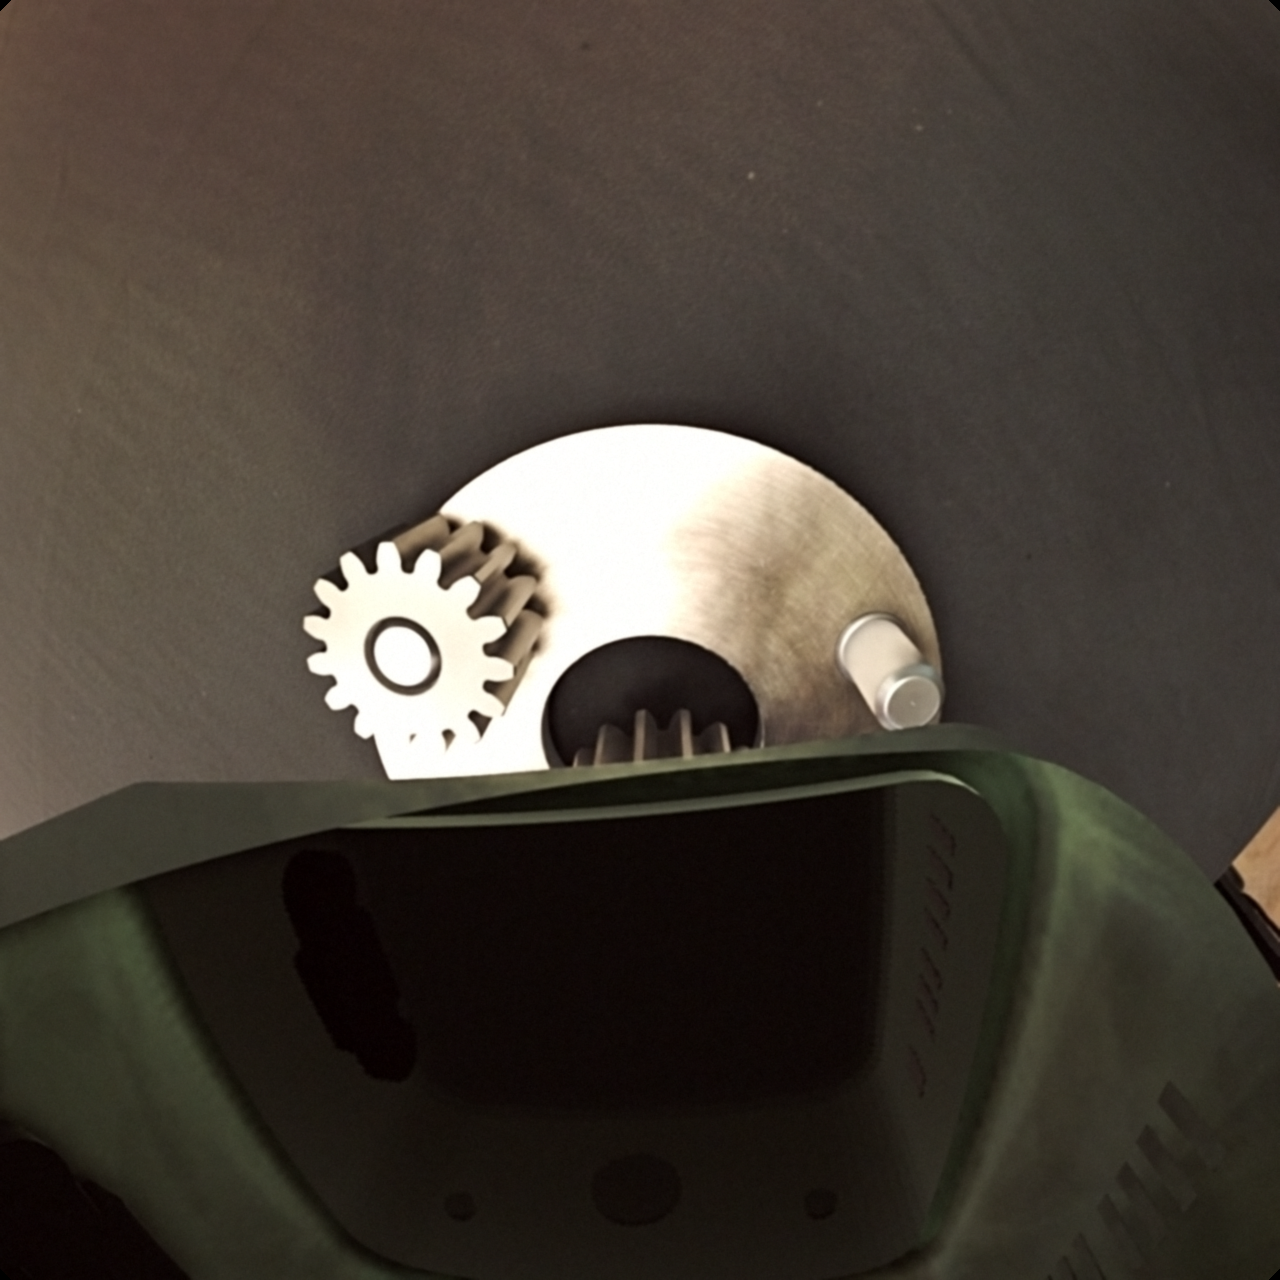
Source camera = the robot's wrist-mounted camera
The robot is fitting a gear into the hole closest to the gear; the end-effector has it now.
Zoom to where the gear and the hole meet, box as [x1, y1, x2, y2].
[490, 630, 870, 1010]
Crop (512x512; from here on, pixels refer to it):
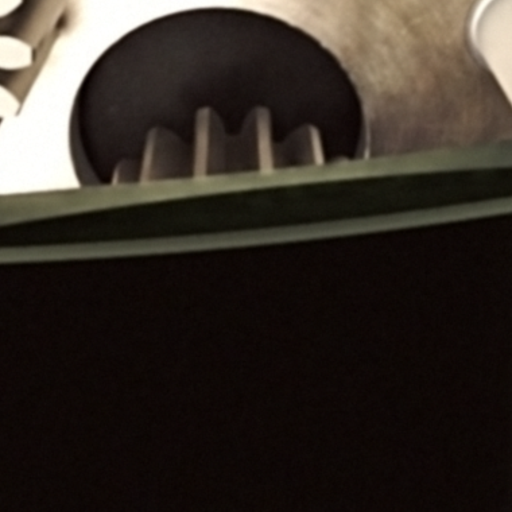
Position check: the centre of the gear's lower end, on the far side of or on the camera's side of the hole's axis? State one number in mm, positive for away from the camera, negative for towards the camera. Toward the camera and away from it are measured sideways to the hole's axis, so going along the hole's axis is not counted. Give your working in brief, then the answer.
Leading end at x=234, y=216, hole at x=217, y=148
Gap along the axis ≈ 7.8 mm
Pushed straight in, it lands at x=234, y=190
Its miss has a component of 41.6 px away from the camera
Scale that way ≈ 4.92 px/mm
Offset = 41.6 / 4.92 = 8.5 mm
=> 8.5
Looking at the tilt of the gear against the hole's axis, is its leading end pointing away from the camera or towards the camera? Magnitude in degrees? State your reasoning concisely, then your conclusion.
If it were straight, the gear would be seen about 36° from end-on
It's seen about 36° from end-on
Its rear end leans 36 - 36 = 0°
=> 0°
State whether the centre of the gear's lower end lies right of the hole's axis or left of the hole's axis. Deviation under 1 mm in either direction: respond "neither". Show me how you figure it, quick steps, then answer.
Leading end at x=234, y=216, hole at x=217, y=148
Gap along the axis ≈ 7.8 mm
Pushed straight in, it lands at x=234, y=190
Its miss has a component of 19.2 px right
Scale that way ≈ 5.86 px/mm
Offset = 19.2 / 5.86 = 3.3 mm
=> Right
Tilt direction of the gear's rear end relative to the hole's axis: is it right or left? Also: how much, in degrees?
1° right
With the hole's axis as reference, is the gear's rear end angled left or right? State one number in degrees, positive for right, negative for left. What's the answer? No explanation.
1
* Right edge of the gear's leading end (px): x=361, y=219
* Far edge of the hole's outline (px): x=212, y=265
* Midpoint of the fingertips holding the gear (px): x=234, y=264
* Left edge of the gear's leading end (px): x=105, y=211
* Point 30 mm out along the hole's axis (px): x=210, y=259
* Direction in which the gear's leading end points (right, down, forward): [0.03, -0.37, 0.93]
